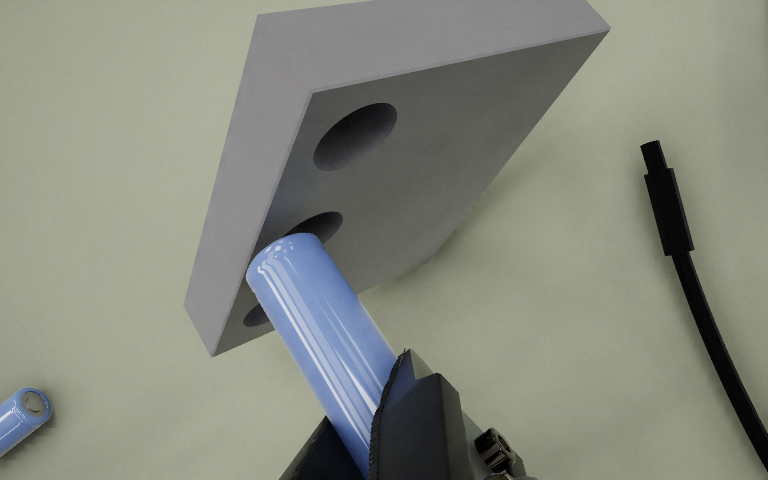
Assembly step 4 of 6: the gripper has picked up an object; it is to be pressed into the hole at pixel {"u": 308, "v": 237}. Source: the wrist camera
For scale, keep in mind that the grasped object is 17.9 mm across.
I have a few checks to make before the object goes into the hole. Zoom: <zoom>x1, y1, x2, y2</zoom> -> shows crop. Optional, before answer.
<zoom>130, 180, 430, 480</zoom>
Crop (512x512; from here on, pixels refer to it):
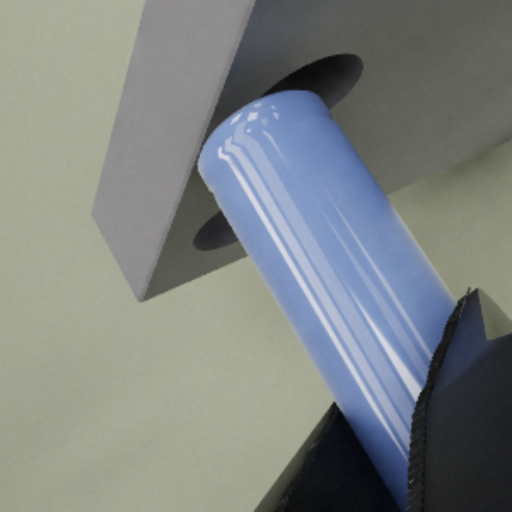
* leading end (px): (258, 131)
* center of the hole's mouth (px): (303, 97)
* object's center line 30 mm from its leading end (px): (381, 326)
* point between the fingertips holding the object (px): (423, 354)
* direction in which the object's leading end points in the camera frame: [-0.54, -0.76, 0.37]
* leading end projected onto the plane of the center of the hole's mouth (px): (236, 95)
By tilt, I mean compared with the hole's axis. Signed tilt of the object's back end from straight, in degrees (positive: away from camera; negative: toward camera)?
-4°
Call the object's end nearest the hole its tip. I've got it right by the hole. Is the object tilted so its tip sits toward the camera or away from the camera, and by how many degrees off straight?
Tip away from the camera, 4°
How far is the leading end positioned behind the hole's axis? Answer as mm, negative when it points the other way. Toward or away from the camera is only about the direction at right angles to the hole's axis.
-12.9
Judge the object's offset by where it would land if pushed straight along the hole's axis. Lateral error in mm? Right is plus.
-7.5 mm
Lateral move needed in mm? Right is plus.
7.5 mm
